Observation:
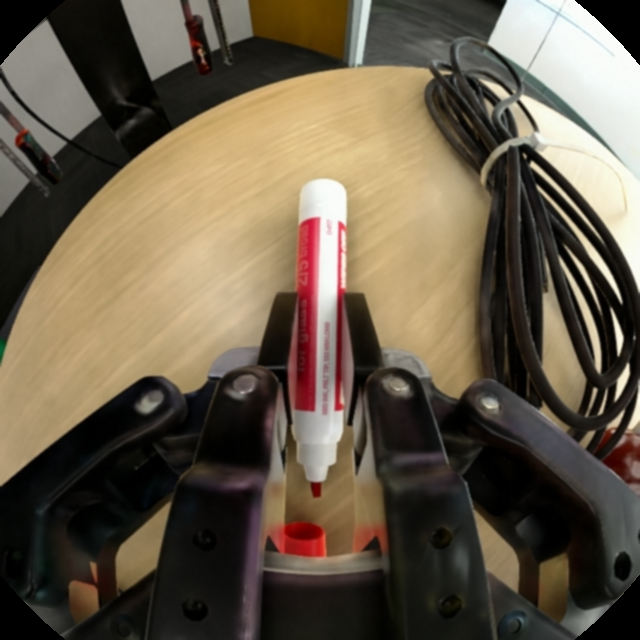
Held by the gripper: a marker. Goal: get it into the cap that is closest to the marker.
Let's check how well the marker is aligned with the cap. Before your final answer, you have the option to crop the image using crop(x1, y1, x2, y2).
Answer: crop(220, 390, 430, 600)
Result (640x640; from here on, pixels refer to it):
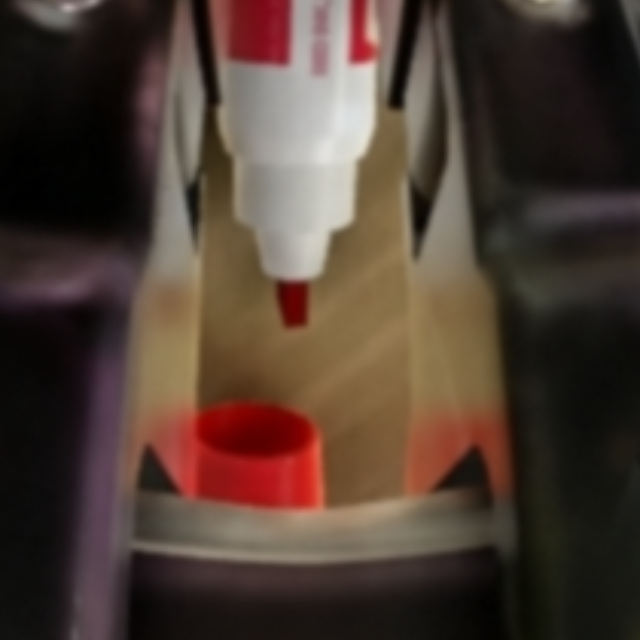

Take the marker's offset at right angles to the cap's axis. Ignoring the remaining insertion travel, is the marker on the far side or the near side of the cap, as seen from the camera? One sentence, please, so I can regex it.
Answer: It is on the near side.

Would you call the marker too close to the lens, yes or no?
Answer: Yes

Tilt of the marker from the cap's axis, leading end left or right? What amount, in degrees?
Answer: 0°

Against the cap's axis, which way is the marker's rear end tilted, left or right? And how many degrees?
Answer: 0°

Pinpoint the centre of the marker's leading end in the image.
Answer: (293, 323)

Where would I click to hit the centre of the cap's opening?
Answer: (252, 430)

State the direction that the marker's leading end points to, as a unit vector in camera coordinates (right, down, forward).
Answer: [-0.02, 0.98, -0.20]

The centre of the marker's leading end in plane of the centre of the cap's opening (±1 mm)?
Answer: No

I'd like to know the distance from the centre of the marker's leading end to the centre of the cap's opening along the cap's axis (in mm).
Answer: 15.5 mm

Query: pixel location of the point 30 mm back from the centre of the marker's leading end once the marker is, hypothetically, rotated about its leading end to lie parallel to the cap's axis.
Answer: (300, 66)

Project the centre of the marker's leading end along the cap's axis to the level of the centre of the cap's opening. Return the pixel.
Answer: (290, 438)
